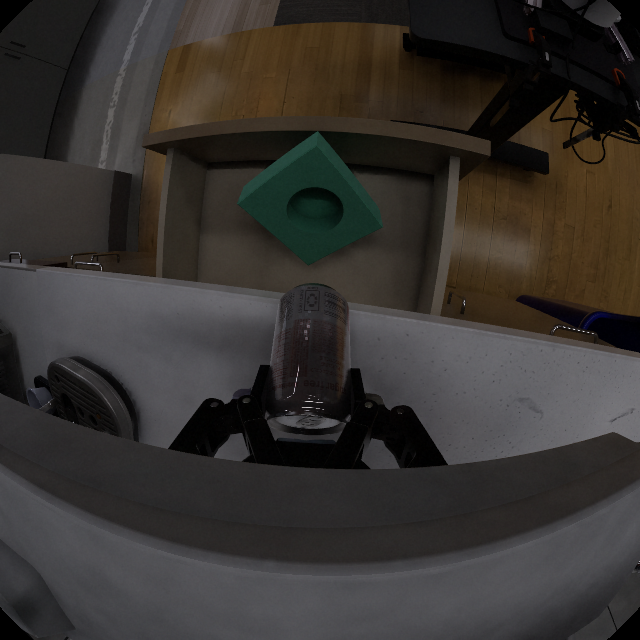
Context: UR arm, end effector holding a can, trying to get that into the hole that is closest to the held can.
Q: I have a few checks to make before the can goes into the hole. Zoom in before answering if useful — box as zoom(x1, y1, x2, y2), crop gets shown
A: zoom(150, 120, 510, 480)
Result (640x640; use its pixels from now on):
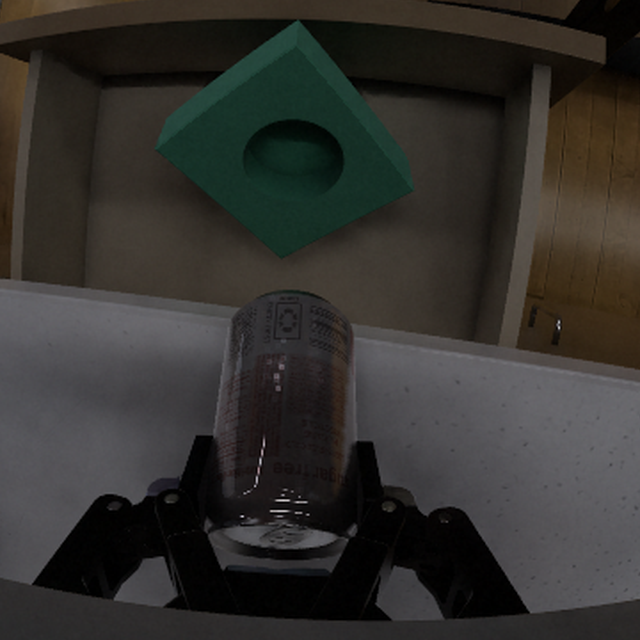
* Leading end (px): (291, 321)
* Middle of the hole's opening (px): (293, 162)
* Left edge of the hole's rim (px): (242, 160)
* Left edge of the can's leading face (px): (241, 319)
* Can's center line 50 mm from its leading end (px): (286, 416)
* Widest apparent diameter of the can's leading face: 100 px
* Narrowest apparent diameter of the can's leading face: 62 px
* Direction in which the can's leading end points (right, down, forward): [0.03, -0.82, 0.57]
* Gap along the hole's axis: 106.1 mm
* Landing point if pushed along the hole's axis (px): (297, 182)
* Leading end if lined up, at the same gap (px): (286, 301)
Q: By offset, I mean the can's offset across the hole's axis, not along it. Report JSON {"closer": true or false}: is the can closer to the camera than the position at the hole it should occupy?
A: {"closer": false}
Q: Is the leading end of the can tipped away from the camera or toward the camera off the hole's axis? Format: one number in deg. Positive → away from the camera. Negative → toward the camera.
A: 1
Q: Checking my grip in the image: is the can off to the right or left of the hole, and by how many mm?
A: Right, 2.9 mm
